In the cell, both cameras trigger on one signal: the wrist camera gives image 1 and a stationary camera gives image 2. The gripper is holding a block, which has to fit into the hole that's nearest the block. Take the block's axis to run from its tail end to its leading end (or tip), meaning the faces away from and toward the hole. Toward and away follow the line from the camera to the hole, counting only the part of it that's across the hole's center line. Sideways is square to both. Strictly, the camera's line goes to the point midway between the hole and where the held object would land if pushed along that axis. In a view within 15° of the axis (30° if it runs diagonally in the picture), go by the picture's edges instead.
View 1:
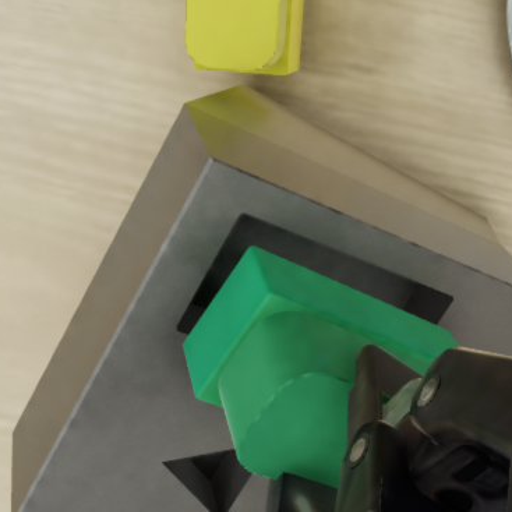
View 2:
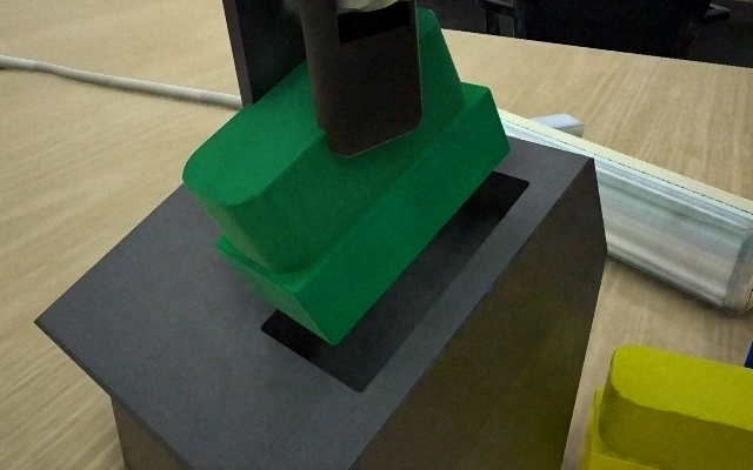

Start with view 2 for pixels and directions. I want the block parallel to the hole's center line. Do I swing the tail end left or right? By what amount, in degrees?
right, 3 degrees
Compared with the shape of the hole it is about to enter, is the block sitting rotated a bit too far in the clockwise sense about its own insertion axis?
Yes
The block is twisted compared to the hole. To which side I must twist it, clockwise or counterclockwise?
Counterclockwise
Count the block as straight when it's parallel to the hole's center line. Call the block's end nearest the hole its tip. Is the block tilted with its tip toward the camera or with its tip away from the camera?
It's tilted 2° with its tip toward the camera.
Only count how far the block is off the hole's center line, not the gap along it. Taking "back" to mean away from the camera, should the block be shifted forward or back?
forward
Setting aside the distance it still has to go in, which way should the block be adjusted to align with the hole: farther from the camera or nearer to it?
Nearer
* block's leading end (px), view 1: (321, 338)
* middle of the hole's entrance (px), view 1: (320, 313)
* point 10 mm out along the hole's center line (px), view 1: (332, 335)
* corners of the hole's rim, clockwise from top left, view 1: (241, 211), (455, 297), (387, 398), (174, 330)
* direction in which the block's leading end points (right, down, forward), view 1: [-0.24, -0.50, 0.83]
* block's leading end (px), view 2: (382, 221)
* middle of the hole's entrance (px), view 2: (396, 255)
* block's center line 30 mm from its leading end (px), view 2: (328, 125)
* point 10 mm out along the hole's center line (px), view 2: (383, 228)
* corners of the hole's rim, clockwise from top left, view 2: (423, 149), (532, 182), (360, 395), (258, 328)
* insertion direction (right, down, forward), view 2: [0.33, 0.65, 0.69]
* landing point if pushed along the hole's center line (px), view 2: (395, 246)
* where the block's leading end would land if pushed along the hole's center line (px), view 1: (310, 317)
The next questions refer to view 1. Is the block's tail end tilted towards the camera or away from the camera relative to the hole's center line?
away
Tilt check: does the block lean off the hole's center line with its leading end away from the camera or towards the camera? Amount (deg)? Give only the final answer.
towards, 3 degrees
